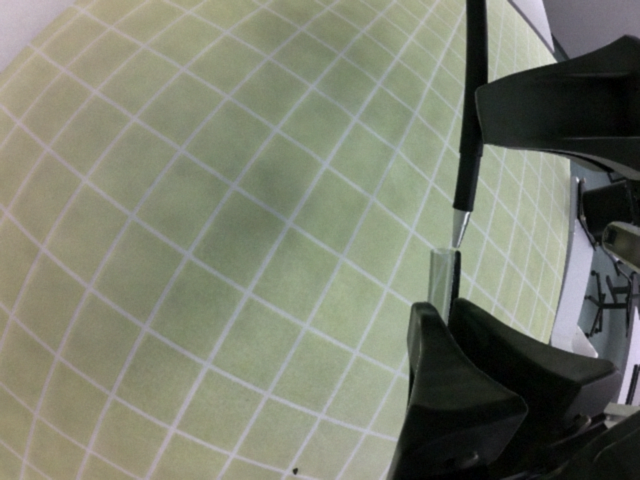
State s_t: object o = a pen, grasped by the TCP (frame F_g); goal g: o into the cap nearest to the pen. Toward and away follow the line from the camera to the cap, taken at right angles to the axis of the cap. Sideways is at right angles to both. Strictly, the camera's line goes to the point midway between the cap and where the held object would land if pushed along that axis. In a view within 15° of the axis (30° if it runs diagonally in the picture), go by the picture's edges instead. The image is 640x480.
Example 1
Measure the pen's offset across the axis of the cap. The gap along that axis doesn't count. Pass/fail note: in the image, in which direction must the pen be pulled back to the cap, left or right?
Left
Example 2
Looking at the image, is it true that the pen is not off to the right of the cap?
No
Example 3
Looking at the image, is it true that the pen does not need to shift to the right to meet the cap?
Yes
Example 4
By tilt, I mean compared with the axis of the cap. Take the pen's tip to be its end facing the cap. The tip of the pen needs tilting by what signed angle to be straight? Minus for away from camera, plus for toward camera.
+2°
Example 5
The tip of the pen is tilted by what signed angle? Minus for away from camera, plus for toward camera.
-2°
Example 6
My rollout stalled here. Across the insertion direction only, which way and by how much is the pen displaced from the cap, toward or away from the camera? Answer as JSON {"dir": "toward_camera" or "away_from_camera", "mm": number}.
{"dir": "away_from_camera", "mm": 5.0}
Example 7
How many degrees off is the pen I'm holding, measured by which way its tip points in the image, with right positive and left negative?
-8°
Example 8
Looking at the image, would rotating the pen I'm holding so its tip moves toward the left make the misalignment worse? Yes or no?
Yes
